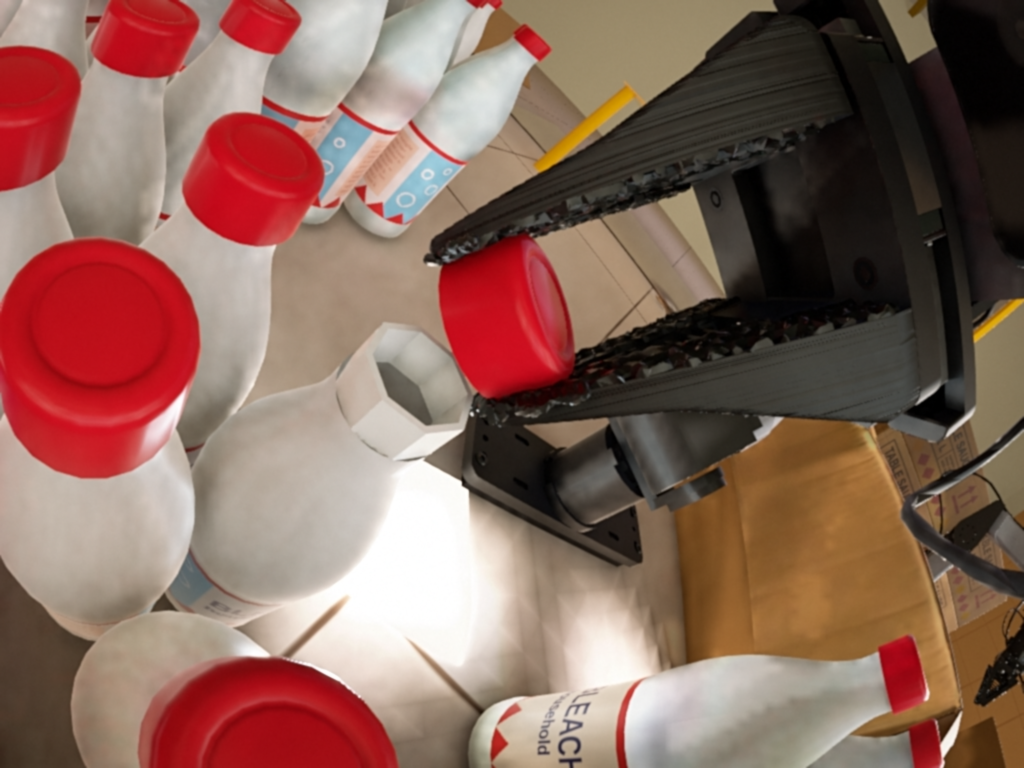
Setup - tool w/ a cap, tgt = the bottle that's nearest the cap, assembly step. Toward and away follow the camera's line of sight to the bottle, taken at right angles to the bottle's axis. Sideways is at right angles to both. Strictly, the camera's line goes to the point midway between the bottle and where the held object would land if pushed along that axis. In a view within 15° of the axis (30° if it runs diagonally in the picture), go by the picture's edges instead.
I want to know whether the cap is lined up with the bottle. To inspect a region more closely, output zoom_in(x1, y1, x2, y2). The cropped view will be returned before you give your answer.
zoom_in(290, 170, 580, 460)
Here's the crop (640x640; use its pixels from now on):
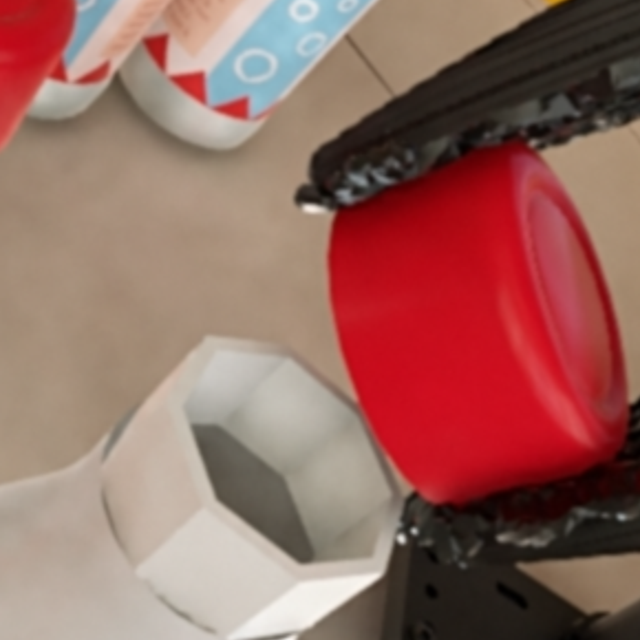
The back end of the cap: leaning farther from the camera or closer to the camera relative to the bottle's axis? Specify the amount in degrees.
5 degrees farther
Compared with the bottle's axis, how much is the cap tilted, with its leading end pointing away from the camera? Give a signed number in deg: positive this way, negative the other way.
-5
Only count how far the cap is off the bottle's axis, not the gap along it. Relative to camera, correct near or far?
Near
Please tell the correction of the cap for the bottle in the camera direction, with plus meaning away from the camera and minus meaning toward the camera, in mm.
-12.5 mm
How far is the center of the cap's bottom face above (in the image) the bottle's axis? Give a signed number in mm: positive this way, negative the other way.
0.1
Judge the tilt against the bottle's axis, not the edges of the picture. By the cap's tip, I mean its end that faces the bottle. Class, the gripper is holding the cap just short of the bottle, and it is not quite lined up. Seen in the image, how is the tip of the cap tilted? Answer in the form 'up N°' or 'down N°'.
up 21°
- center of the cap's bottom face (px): (419, 343)
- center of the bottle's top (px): (293, 453)
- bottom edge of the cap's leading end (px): (479, 494)
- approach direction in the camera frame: [-0.70, 0.50, 0.51]
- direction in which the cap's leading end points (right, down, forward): [-0.90, 0.24, 0.36]
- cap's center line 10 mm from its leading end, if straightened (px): (500, 275)
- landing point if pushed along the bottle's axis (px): (357, 396)
